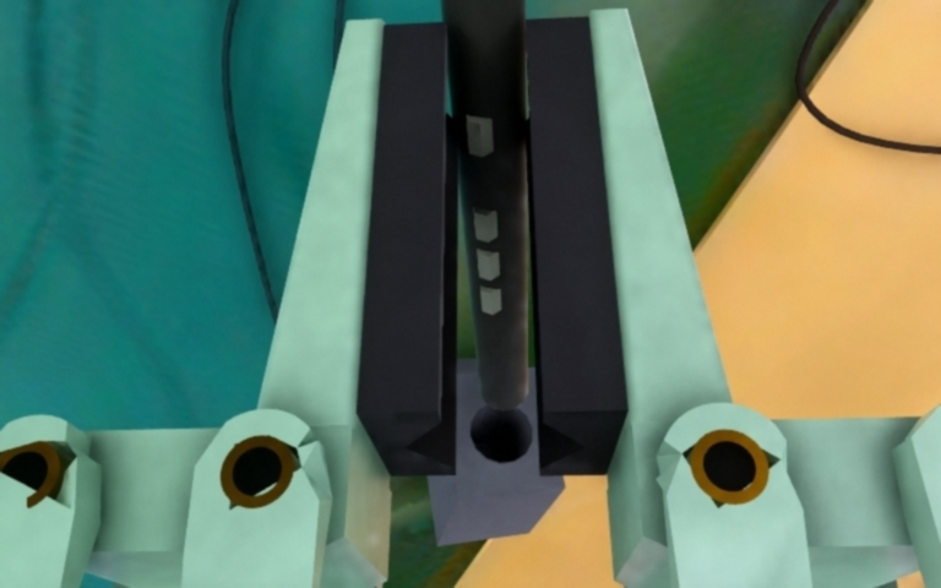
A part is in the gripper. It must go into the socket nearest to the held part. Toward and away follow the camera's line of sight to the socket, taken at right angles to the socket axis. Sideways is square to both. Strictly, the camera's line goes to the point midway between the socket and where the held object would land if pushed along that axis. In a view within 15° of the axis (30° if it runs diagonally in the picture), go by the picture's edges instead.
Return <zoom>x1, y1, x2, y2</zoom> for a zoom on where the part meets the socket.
<zoom>380, 270, 600, 490</zoom>
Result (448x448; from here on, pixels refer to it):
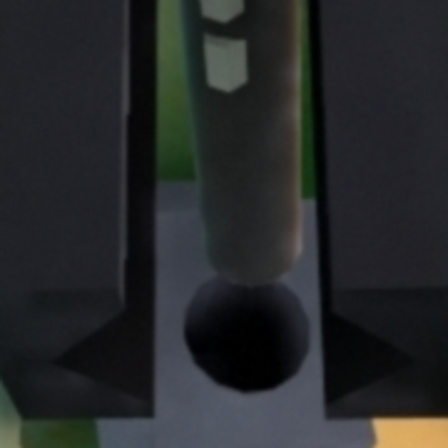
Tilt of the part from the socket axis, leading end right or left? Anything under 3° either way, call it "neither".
right
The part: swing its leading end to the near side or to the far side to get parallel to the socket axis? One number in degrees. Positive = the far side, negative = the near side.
+2
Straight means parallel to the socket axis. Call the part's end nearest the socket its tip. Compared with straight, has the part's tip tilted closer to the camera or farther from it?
Closer to the camera.
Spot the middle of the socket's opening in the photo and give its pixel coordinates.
(247, 329)
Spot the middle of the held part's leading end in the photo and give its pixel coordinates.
(252, 248)
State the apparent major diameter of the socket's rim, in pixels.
129 px
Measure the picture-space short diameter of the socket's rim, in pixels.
118 px
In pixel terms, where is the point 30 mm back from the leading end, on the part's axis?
(243, 78)
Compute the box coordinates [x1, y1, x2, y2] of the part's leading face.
[203, 206, 301, 292]
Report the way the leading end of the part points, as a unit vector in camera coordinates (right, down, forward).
[0.06, 0.62, 0.79]
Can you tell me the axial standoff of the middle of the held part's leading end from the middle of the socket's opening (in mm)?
23.3 mm
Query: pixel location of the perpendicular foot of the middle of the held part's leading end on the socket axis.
(285, 250)
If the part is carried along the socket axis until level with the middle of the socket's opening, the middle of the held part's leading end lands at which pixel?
(218, 328)
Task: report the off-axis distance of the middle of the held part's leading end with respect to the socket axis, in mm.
3.5 mm
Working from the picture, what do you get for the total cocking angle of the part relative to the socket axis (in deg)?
14°
